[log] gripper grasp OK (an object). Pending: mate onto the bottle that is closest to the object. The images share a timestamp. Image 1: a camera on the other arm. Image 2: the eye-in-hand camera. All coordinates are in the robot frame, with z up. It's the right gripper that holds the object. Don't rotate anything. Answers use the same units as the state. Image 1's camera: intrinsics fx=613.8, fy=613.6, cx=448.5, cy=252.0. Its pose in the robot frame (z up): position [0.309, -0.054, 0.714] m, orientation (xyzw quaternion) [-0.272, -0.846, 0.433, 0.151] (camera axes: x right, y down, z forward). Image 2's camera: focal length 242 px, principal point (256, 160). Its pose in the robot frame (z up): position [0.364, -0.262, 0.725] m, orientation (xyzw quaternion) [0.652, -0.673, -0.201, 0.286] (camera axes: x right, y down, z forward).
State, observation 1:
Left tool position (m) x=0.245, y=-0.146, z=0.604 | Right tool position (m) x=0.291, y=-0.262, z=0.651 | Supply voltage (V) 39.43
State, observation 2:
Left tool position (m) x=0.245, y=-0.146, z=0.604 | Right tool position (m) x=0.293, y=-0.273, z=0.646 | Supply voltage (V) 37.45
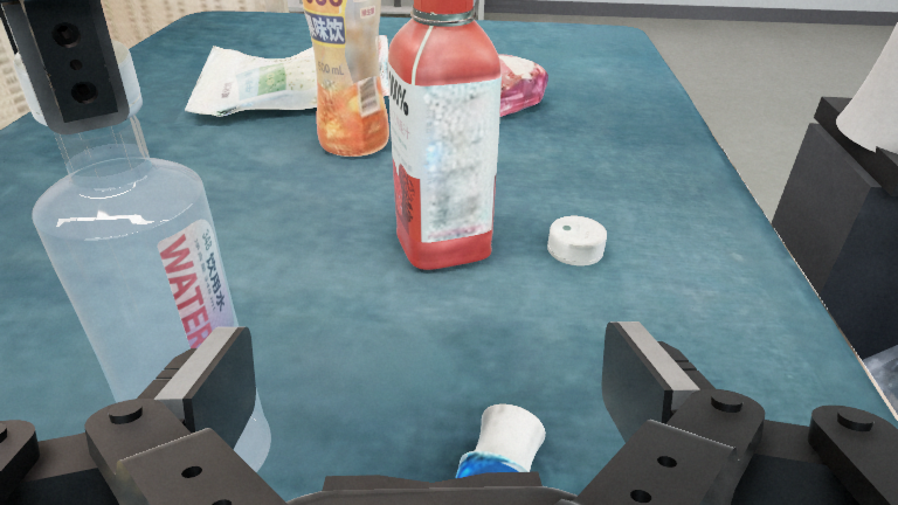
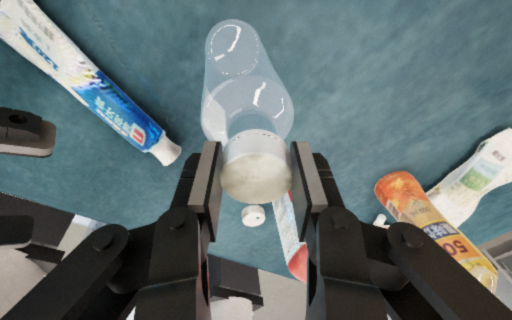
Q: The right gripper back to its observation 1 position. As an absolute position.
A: x=0.291, y=-0.262, z=0.651
